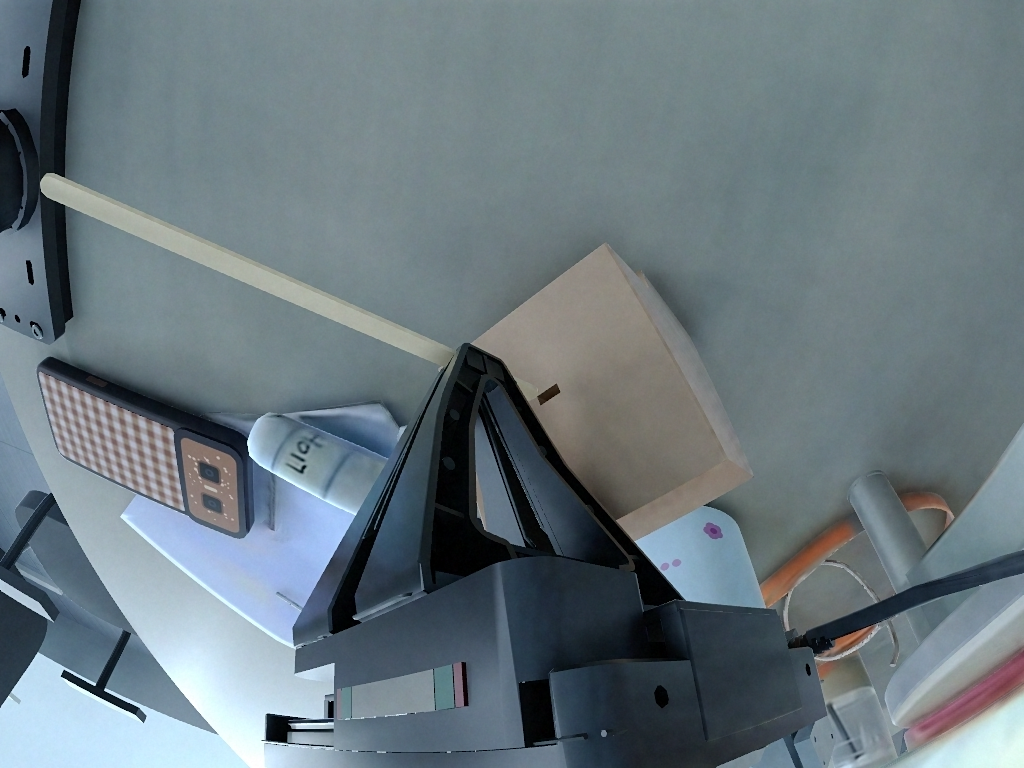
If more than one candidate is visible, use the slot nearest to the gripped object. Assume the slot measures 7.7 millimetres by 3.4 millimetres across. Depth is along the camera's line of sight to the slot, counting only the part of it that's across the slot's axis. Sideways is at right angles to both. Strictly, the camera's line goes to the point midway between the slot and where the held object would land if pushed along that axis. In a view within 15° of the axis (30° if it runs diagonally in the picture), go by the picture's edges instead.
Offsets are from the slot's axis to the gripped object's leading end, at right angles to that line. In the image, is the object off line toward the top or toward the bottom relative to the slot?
Toward the bottom
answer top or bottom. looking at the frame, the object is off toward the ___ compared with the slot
bottom
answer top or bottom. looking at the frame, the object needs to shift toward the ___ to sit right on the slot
top
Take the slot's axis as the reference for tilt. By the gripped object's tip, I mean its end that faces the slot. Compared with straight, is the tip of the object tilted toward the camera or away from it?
The tip is tilted 15° toward the camera.
